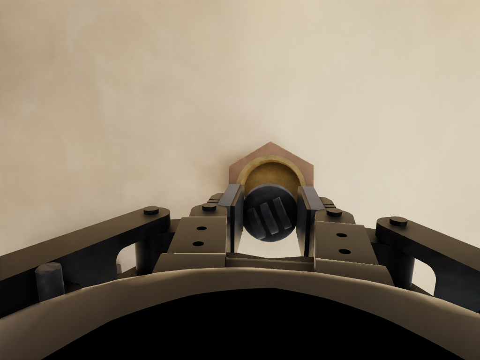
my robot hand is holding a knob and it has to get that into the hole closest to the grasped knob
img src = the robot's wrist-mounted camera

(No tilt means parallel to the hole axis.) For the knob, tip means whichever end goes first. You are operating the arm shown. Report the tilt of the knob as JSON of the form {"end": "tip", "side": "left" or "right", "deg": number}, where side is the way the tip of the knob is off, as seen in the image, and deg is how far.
{"end": "tip", "side": "left", "deg": 4.8}
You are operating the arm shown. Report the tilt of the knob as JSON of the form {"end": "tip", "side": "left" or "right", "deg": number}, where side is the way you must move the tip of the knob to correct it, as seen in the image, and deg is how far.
{"end": "tip", "side": "right", "deg": 4.8}
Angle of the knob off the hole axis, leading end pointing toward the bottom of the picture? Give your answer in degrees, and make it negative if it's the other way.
-12.4
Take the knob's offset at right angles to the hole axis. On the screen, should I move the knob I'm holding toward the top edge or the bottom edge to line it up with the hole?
top
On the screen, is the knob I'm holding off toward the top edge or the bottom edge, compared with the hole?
bottom
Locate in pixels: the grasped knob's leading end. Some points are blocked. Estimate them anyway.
[269, 210]
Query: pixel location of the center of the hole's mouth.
[270, 190]
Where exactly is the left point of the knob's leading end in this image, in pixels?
[242, 210]
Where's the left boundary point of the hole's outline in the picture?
[239, 190]
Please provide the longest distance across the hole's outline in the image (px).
62 px
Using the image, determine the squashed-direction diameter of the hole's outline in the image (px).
61 px
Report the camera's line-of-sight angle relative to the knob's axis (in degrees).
15.0°
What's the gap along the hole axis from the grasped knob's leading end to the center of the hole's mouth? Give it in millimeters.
Hard to tell when looking along the axis: roughly 2 to 19 mm. A side view would help.
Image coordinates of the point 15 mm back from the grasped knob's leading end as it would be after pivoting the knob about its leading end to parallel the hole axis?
[266, 211]
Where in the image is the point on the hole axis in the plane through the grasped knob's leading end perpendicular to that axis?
[269, 190]
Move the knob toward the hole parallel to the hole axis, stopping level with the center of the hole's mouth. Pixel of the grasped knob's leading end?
[270, 209]
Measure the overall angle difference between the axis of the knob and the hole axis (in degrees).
13.3°
